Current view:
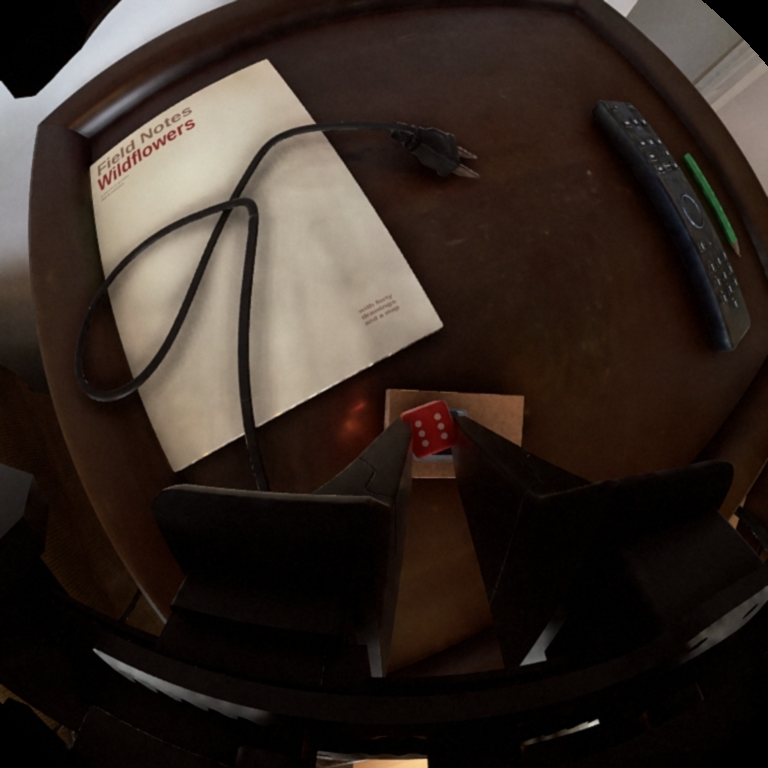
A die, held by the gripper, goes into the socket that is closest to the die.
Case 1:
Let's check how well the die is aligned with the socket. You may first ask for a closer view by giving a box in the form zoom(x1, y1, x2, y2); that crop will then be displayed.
zoom(350, 350, 510, 510)
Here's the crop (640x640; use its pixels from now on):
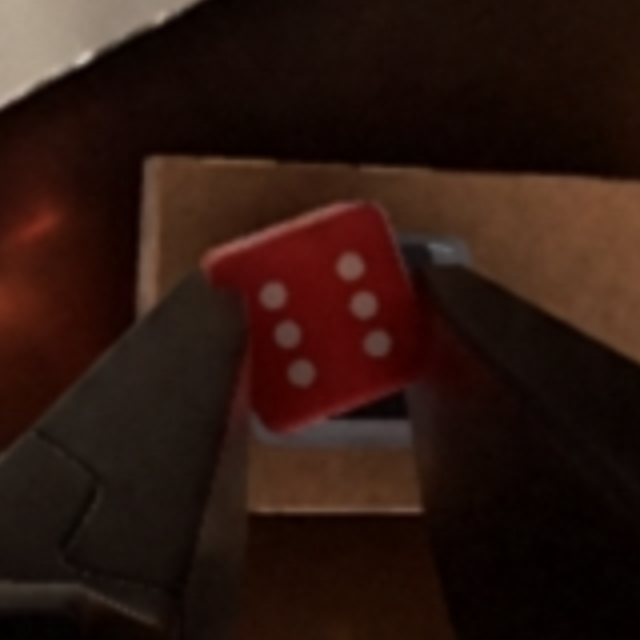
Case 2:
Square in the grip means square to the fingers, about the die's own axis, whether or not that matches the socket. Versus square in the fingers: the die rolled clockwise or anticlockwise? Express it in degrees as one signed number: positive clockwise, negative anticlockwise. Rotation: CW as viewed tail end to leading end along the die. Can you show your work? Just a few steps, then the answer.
Across its leading end, its midline runs from [221, 336] to [379, 276]
Square in the fingers, that would run from [216, 308] to [384, 304]
So it's rolled about 20° anticlockwise
So: -20
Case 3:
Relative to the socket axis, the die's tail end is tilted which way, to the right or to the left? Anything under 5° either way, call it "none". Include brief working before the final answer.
Leading end at [301, 306]
10 mm back along its center line: [318, 315]
If it were straight, that would be at [324, 318]
The difference has a component of 6.2 px to the left
At about 12.97 px/mm, that's 6.2 / 12.97 = 0.5 mm
Its tail end leans asin(0.5 / 10) = 3° that way, so its leading end points to the right
So: none
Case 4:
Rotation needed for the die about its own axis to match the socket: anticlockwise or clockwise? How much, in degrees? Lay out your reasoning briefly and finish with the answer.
Across its leading end, its midline runs from [221, 336] to [379, 276]
Matched to the socket, that would run from [216, 303] to [384, 309]
So it's rolled about 23° anticlockwise
So: 23° clockwise
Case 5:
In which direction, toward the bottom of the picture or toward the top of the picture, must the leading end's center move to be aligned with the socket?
Down
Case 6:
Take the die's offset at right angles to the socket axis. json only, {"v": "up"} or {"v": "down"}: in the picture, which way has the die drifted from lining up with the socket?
{"v": "up"}
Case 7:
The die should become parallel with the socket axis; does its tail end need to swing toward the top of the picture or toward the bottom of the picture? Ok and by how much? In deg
1° down
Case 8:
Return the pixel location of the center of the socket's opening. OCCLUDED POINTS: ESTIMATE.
[363, 340]
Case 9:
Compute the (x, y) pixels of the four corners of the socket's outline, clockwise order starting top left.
[271, 238], [462, 245], [450, 438], [260, 435]
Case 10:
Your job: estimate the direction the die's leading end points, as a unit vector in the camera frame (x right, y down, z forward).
[-0.01, 0.05, 1.00]
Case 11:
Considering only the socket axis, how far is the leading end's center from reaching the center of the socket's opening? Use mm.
Unclear when looking along the axis: about 0 to 4 mm. A side view would help.
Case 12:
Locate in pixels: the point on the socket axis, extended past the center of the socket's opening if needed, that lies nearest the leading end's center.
[366, 342]
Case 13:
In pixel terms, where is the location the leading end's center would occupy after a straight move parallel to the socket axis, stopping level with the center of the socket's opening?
[298, 305]
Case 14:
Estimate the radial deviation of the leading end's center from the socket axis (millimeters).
6.4
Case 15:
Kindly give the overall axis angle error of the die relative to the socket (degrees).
3
